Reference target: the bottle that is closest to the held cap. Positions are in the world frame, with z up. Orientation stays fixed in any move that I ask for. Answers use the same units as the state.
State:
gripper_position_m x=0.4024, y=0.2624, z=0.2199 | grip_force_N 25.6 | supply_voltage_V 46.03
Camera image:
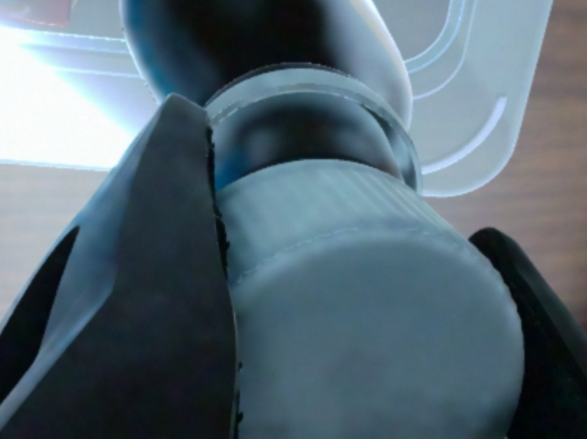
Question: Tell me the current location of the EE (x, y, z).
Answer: x=0.4024, y=0.2624, z=0.2199

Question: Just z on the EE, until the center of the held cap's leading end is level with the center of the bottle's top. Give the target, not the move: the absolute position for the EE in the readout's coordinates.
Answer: x=0.4024, y=0.2624, z=0.1996

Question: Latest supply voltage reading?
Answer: 46.03 V
